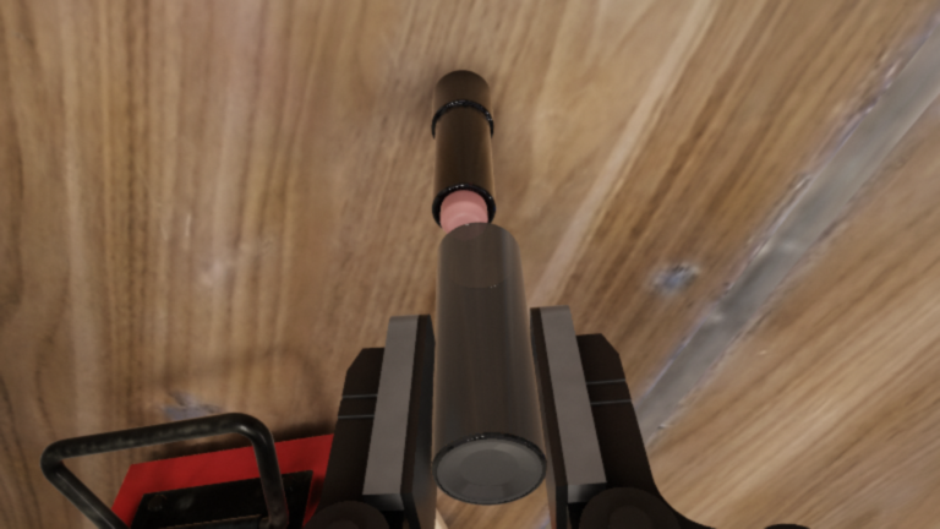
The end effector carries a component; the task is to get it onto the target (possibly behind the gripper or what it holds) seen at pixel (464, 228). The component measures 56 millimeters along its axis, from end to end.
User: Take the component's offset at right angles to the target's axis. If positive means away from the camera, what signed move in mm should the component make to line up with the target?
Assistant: +2 mm
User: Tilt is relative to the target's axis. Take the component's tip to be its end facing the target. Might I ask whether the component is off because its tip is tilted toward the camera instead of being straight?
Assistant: No
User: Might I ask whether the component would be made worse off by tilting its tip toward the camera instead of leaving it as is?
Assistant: No
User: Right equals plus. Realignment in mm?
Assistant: -3 mm
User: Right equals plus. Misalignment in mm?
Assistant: 3 mm
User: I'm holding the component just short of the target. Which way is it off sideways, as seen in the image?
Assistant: Right.
